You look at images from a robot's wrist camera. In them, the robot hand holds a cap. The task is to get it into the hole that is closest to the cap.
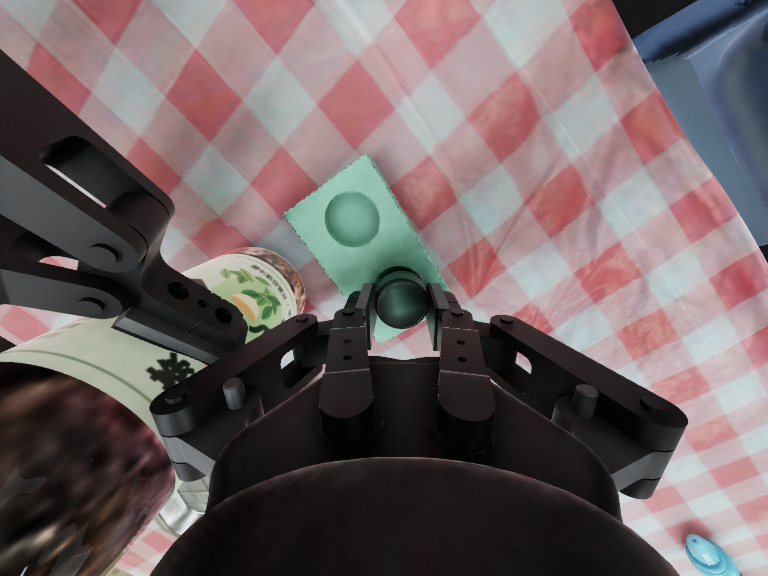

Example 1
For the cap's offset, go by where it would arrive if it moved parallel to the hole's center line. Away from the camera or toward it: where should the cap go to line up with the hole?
Toward it
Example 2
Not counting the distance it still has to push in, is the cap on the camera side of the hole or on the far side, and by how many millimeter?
On the far side, 2 mm.
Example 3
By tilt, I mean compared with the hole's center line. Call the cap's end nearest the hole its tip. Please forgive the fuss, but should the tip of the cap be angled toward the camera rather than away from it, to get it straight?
Yes
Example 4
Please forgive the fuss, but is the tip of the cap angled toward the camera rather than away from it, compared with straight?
No
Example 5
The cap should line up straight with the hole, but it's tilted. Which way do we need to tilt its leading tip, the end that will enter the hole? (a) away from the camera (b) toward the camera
b
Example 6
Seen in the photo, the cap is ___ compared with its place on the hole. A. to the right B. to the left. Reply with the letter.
A
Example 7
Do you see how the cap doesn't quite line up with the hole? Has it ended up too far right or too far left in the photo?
It's ended up too far right.
